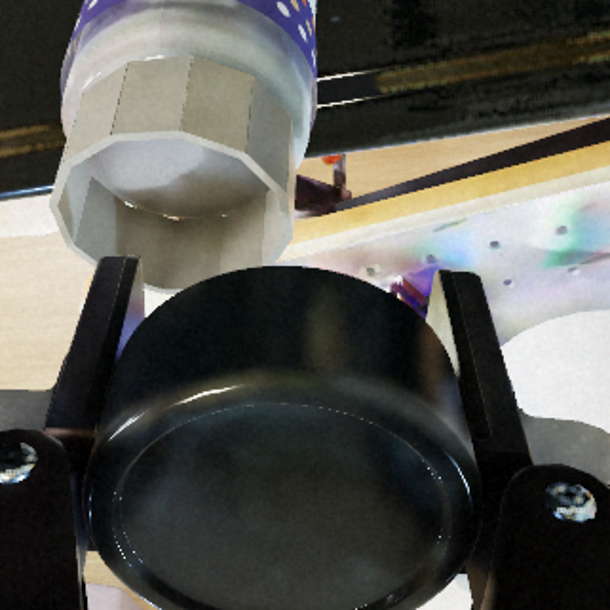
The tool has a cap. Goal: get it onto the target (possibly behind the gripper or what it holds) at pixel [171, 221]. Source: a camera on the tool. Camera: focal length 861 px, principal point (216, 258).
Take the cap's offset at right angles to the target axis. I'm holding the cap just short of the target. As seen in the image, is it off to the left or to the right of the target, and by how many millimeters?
To the right, 19.2 mm

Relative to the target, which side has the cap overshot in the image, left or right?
Right

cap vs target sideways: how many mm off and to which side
19.2 mm, right

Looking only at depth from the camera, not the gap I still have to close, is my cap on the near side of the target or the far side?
It's on the near side.

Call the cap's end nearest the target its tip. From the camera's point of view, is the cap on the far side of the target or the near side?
The near side

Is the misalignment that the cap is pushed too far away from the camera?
No

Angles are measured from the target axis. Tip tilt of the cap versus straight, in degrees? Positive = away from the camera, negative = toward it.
+17.8°
